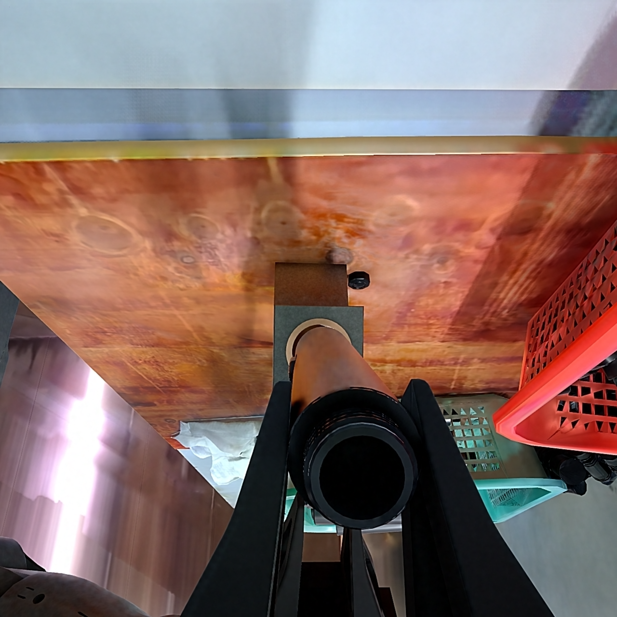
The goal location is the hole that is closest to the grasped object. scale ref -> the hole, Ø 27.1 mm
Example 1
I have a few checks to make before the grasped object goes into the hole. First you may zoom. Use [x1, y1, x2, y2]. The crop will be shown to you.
[270, 300, 370, 400]
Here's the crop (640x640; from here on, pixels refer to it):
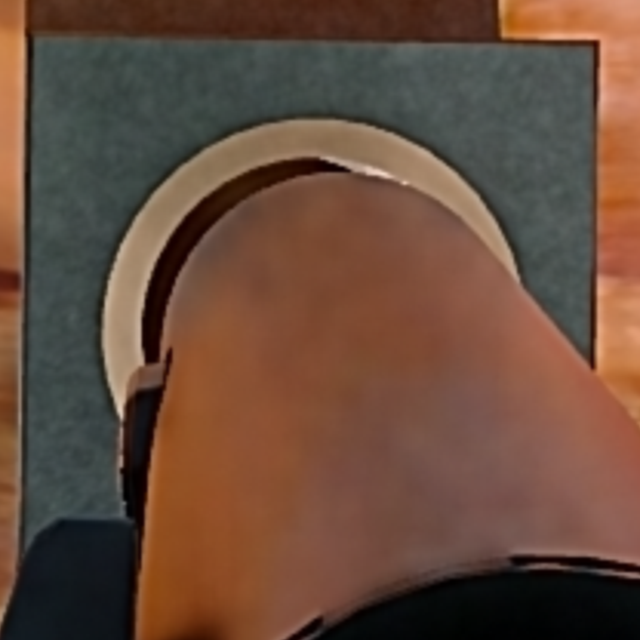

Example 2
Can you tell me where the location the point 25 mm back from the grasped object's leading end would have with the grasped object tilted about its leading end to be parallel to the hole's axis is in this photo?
[379, 377]

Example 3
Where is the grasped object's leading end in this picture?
[340, 350]

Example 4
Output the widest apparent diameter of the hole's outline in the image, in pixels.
349

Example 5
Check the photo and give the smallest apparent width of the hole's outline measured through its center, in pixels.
343

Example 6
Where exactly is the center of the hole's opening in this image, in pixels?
[315, 331]

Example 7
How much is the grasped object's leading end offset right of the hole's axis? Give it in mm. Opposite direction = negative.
-0.1

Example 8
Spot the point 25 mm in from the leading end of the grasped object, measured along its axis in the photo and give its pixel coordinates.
[357, 403]

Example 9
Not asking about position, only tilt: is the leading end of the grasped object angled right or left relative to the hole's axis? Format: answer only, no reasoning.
Right

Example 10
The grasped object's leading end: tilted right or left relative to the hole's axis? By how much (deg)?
3 deg right

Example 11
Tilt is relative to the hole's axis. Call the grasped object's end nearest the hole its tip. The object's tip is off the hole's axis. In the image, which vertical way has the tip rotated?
Up

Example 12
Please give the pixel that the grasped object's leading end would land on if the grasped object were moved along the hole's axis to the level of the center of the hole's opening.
[313, 331]
